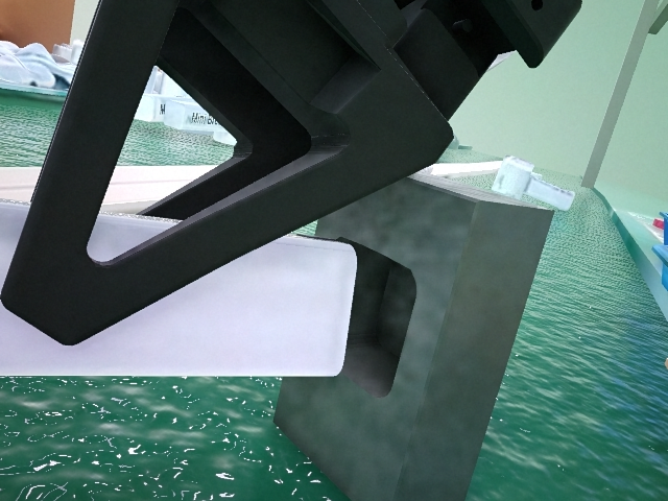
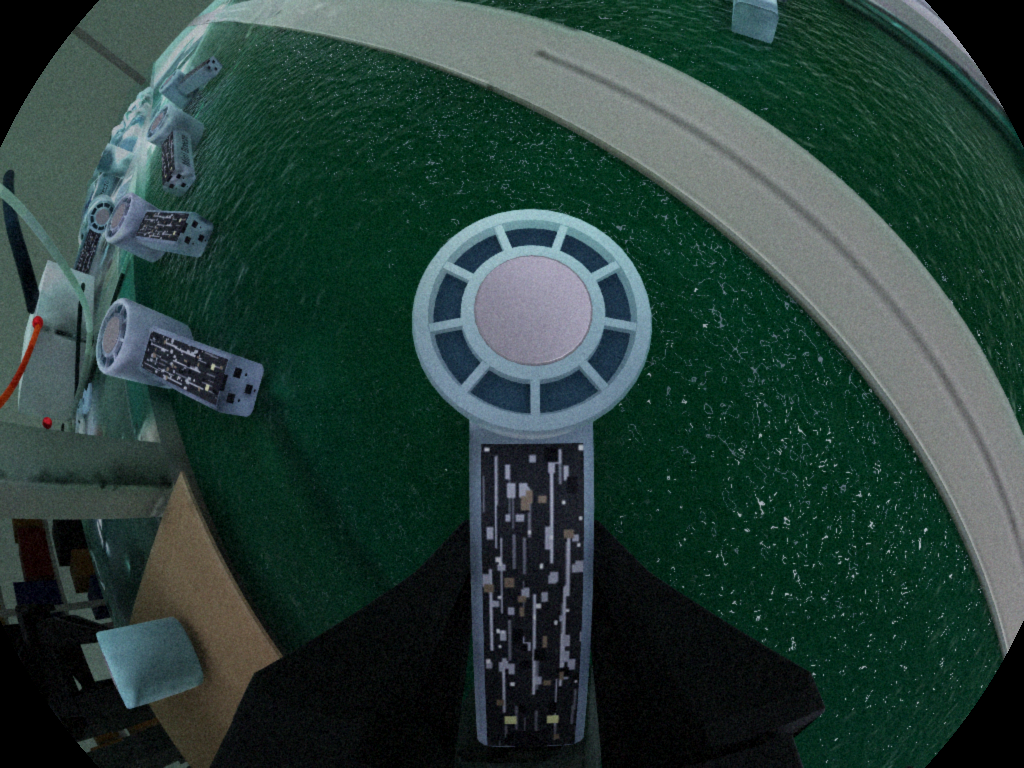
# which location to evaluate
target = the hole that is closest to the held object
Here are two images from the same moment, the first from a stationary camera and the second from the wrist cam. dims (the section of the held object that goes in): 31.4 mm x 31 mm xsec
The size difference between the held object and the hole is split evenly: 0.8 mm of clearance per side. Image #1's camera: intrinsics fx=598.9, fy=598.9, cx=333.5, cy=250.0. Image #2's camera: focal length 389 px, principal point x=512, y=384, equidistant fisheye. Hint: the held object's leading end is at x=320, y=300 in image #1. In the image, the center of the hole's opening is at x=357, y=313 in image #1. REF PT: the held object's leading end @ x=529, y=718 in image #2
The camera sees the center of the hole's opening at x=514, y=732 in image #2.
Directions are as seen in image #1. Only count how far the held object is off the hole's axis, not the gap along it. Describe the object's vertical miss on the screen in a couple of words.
Too far up

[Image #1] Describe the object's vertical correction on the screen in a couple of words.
Move it down

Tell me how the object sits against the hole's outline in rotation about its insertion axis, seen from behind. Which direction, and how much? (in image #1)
Counterclockwise, 11 degrees

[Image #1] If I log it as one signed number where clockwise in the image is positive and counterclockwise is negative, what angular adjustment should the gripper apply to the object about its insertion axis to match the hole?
11°

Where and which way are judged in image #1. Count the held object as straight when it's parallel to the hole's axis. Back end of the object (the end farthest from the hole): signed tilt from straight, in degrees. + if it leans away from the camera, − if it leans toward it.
12°

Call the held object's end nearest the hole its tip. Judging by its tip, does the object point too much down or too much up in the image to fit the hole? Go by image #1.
down

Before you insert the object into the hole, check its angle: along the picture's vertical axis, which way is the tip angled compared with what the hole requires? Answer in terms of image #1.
Down

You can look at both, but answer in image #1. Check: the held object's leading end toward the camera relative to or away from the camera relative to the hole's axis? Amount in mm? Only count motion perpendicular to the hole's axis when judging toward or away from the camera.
5.8 mm away

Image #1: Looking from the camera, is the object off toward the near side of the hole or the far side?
Far side
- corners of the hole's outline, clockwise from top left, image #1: x=332, y=230, x=422, y=273, x=386, y=406, x=305, y=346
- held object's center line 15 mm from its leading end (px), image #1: x=263, y=296
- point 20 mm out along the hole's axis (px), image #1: x=291, y=316
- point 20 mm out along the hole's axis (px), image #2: x=500, y=687
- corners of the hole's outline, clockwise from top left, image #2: x=481, y=708, x=568, y=702, x=558, y=761, x=451, y=761
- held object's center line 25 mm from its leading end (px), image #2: x=530, y=657
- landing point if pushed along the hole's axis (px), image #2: x=534, y=733
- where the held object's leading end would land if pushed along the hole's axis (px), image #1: x=341, y=300

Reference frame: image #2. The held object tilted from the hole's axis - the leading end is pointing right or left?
left

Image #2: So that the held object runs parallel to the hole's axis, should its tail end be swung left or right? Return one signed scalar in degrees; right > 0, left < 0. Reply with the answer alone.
-12
